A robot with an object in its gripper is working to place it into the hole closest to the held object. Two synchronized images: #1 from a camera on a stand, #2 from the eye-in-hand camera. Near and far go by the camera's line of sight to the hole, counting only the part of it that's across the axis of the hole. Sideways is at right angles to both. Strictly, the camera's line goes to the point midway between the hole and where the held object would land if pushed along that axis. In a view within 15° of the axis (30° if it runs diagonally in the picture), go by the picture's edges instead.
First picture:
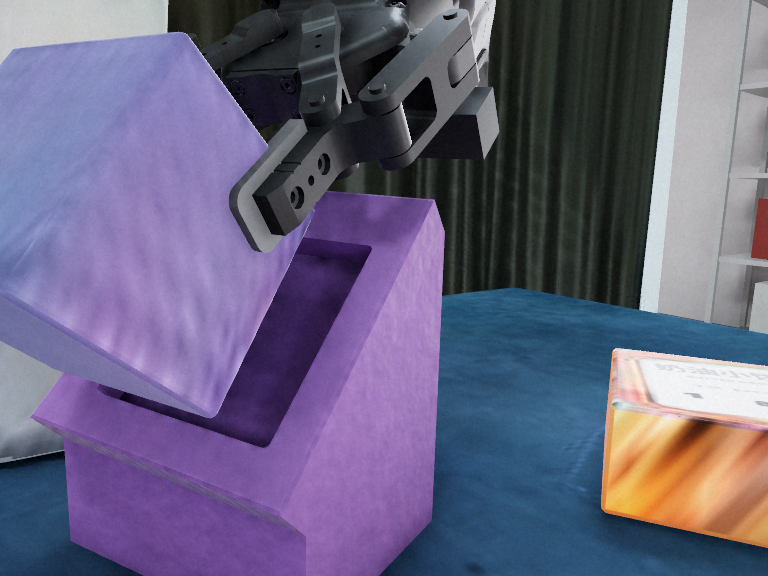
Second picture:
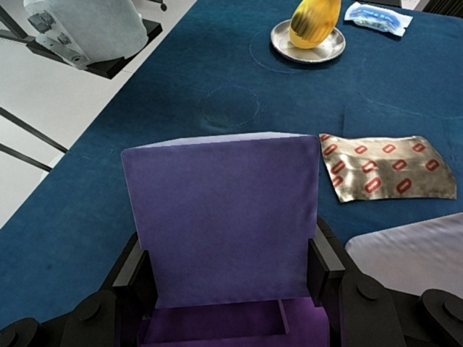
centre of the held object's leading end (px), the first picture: [187, 292]
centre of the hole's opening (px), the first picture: [235, 318]
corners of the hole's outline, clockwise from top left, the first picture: [213, 225], [373, 246], [267, 449], [94, 391]
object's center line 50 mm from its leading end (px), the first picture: [72, 195]
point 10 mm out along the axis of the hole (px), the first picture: [220, 300]
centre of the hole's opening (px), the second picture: [215, 268]
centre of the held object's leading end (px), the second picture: [231, 250]
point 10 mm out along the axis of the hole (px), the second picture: [214, 256]
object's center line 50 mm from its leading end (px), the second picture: [225, 173]
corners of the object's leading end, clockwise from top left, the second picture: [189, 224], [273, 218], [313, 300], [152, 311]
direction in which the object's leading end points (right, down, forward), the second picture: [0.07, 0.97, 0.25]
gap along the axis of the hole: 13.1 mm
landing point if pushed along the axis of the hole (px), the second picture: [233, 265]
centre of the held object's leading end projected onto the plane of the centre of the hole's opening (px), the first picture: [208, 315]

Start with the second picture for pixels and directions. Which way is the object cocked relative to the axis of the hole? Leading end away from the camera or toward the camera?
toward

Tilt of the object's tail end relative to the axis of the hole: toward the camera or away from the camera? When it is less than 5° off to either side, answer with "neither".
away

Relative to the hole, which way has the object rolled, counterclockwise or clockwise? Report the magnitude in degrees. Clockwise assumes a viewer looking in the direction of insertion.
0°

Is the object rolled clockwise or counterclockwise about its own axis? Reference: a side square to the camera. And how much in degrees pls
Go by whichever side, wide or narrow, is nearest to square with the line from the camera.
clockwise, 2°

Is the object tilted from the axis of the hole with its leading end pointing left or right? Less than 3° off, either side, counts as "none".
none

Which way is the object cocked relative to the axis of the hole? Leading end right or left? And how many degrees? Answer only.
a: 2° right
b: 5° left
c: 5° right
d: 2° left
d

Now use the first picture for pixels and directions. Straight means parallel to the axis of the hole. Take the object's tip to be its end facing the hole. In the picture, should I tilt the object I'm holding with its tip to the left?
Yes

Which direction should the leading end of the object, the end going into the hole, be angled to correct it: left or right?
left

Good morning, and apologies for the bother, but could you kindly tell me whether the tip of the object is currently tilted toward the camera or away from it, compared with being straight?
Away

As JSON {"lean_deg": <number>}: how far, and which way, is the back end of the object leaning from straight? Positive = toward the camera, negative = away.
{"lean_deg": 2}
